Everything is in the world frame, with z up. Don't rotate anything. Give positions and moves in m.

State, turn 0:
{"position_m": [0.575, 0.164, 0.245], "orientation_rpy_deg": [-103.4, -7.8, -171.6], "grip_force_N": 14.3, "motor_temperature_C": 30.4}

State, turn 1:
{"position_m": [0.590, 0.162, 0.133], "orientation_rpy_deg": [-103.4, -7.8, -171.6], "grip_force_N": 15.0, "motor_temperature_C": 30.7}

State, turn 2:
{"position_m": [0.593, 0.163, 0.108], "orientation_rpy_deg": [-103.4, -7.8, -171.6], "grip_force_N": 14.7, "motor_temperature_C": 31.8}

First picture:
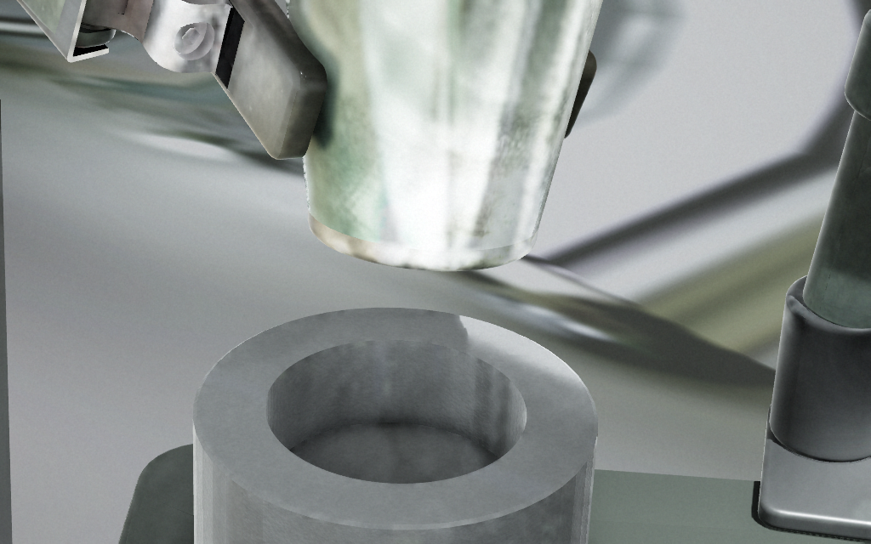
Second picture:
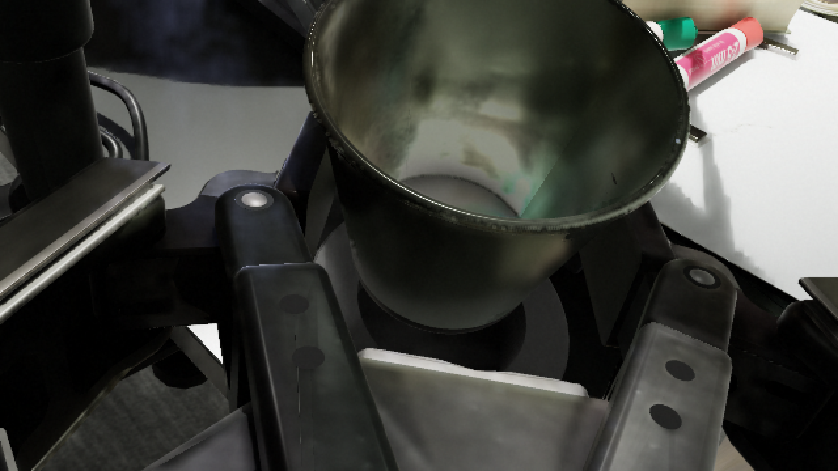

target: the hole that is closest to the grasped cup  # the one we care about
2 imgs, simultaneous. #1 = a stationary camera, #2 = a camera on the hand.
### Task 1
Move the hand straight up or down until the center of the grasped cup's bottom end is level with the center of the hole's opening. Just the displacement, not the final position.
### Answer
[0.000, 0.000, -0.033]
